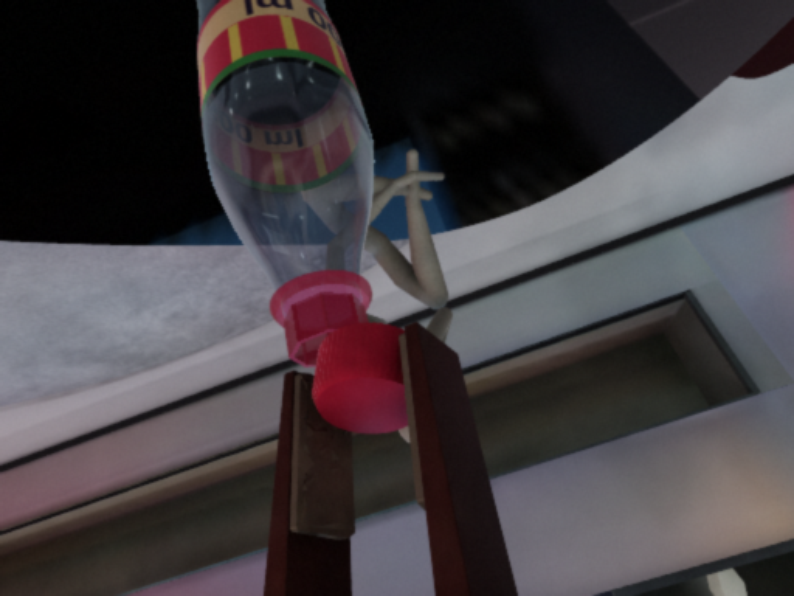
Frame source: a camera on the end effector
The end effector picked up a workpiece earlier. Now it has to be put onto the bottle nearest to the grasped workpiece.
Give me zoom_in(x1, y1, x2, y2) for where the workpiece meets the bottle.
zoom_in(180, 210, 430, 460)
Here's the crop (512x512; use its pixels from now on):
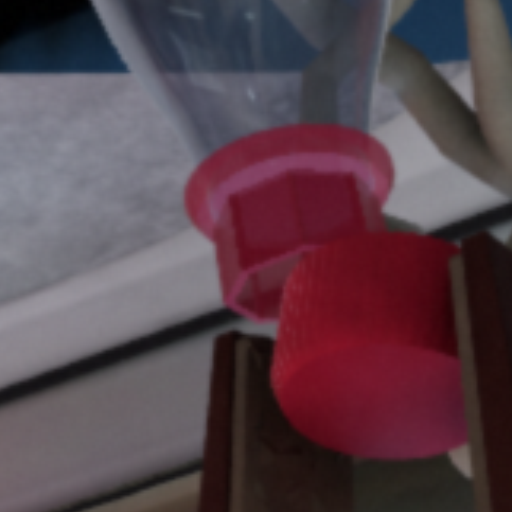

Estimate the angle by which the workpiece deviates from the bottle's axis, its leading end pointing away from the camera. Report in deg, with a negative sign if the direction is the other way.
14

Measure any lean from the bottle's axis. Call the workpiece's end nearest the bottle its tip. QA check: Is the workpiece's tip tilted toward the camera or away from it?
The tip is tilted 14° away from the camera.

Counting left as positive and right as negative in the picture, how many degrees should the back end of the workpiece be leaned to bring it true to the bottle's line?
-14°

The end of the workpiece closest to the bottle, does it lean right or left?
It leans right.

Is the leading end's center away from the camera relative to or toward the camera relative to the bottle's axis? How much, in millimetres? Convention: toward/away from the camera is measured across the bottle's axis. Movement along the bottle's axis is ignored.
Toward, 4 mm

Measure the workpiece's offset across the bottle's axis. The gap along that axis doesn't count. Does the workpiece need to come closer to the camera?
No.

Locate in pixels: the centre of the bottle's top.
(311, 286)

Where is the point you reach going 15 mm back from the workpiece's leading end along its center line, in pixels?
(389, 399)

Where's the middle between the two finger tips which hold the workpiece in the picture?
(393, 323)

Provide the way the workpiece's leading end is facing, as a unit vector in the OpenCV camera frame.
[0.00, -0.71, 0.70]

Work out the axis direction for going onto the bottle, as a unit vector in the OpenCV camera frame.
[-0.25, -0.83, 0.49]

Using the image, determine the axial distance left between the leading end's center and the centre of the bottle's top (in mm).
8 mm

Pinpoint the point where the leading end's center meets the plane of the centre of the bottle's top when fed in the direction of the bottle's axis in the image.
(382, 255)
